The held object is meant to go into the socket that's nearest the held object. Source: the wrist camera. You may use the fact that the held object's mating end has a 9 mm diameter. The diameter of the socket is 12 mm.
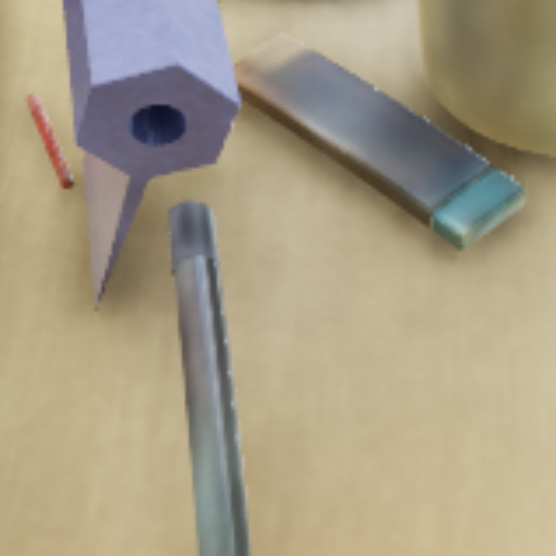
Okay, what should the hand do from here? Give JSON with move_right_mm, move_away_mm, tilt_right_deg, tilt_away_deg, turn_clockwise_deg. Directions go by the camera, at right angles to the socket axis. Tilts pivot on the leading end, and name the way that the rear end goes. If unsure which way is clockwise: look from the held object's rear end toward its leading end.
{"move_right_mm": -3.7, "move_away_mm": -2.9, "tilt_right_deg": 1, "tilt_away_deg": -1, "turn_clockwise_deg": 0}
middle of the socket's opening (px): (157, 125)
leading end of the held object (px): (189, 212)
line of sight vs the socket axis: 43°
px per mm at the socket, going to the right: 4.9
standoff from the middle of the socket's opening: 2.35 cm
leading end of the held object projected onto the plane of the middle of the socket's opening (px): (176, 133)
